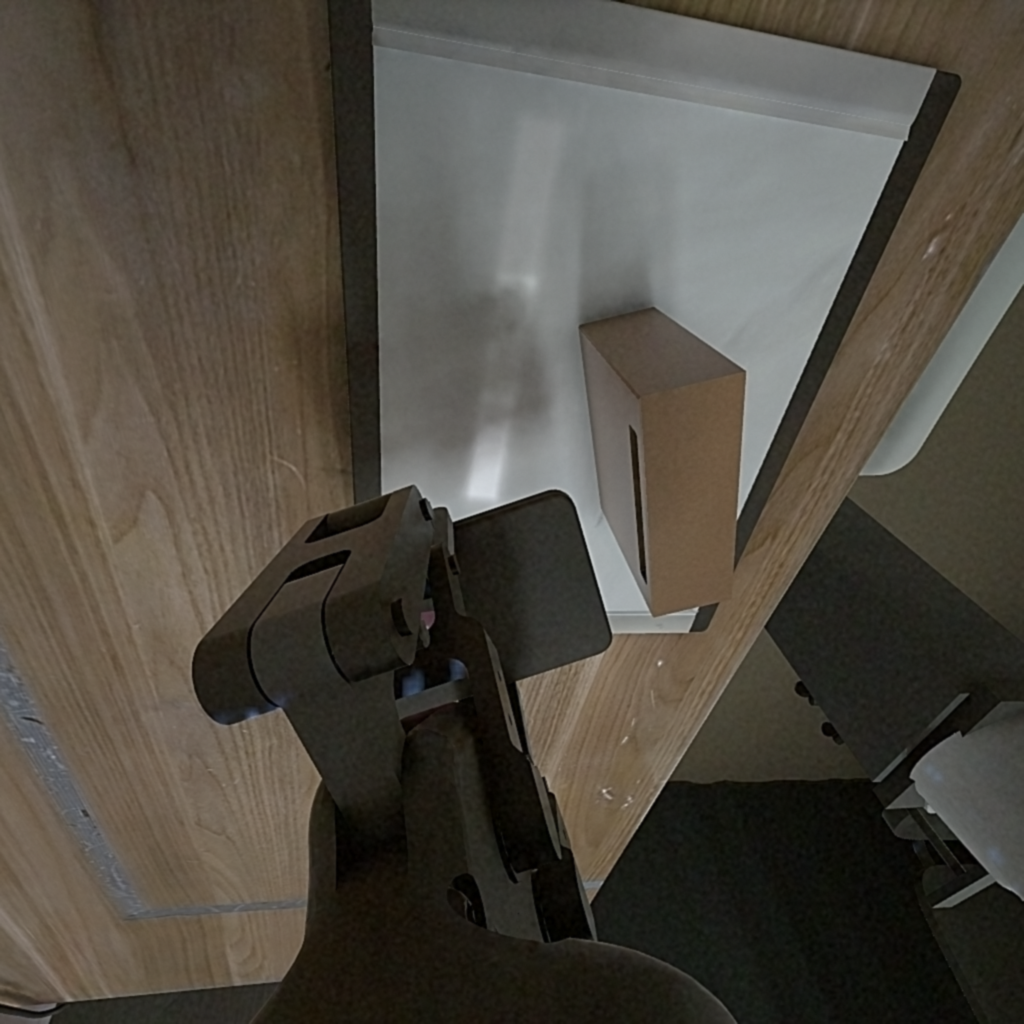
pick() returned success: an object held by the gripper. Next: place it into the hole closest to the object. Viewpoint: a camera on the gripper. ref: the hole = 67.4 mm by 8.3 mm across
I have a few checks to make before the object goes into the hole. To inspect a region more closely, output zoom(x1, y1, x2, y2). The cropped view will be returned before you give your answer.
zoom(340, 340, 810, 810)
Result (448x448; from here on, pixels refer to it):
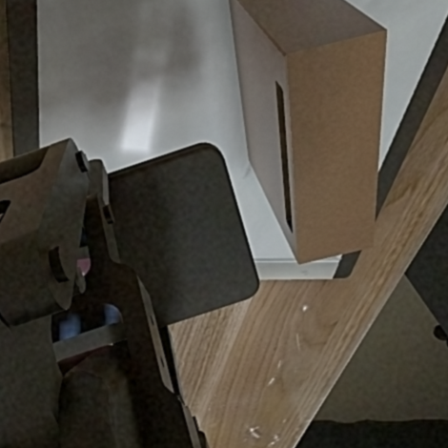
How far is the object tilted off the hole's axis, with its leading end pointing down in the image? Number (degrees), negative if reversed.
-5.2
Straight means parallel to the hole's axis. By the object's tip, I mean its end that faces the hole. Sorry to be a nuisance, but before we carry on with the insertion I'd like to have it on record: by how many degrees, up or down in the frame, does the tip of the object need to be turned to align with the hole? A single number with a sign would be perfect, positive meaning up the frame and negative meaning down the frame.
-5.2°
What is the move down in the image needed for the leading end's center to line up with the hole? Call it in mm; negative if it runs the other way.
-16
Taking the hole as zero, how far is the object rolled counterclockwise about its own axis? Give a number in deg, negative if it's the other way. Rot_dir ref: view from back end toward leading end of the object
12.1
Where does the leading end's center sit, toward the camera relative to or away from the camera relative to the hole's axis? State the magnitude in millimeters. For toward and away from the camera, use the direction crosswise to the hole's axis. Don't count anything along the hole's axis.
Toward, 6 mm
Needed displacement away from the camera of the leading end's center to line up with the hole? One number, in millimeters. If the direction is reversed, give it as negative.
6
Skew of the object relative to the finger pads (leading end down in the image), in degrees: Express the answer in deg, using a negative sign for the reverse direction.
-0.3
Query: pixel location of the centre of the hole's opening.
(284, 163)
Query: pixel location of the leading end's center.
(241, 219)
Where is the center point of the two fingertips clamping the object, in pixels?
(110, 260)
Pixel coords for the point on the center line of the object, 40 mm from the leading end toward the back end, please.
(136, 255)
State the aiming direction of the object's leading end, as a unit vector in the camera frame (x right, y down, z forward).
[0.95, -0.32, -0.02]
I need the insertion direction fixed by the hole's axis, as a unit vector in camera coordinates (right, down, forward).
[0.97, -0.23, -0.01]
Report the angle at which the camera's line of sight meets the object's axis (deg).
84.7 degrees
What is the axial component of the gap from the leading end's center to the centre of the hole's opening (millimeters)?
21 mm
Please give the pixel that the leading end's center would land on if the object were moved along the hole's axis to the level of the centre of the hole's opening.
(299, 205)
